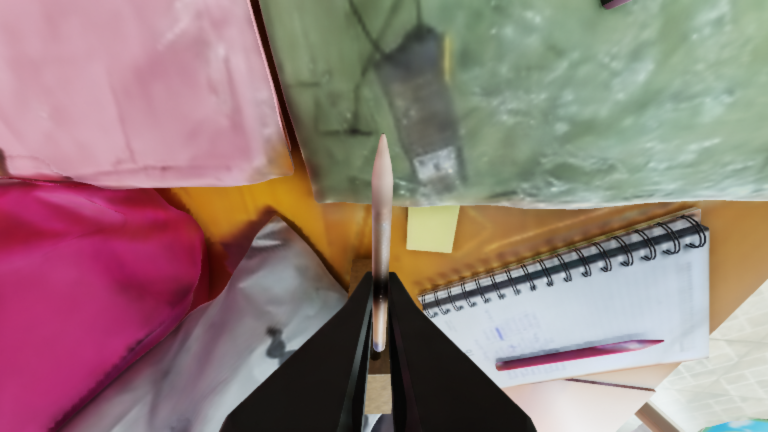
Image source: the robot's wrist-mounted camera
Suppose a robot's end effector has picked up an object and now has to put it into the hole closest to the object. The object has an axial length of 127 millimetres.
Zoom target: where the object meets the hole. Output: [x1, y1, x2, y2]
[340, 290, 440, 390]
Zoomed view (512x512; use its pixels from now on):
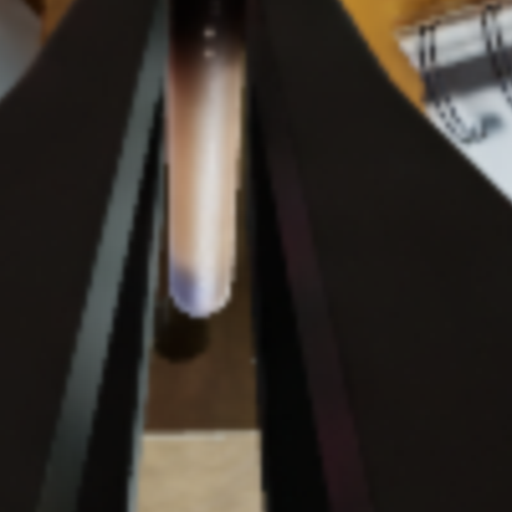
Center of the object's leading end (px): (200,290)
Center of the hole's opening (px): (179,327)
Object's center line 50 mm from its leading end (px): (205,26)
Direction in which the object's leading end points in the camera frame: [-0.02, 0.81, 0.58]
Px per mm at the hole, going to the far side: 8.5
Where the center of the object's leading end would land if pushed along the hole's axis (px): (199,305)

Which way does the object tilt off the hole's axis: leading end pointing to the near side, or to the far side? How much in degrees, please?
Far side, 6°

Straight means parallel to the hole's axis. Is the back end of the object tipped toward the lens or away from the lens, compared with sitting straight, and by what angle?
Toward the lens, 6°

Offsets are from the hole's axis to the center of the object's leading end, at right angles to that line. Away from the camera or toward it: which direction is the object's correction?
Toward the camera.

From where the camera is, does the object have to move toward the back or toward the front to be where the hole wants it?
front

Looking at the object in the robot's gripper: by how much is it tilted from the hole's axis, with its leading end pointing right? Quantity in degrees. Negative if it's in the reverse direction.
0
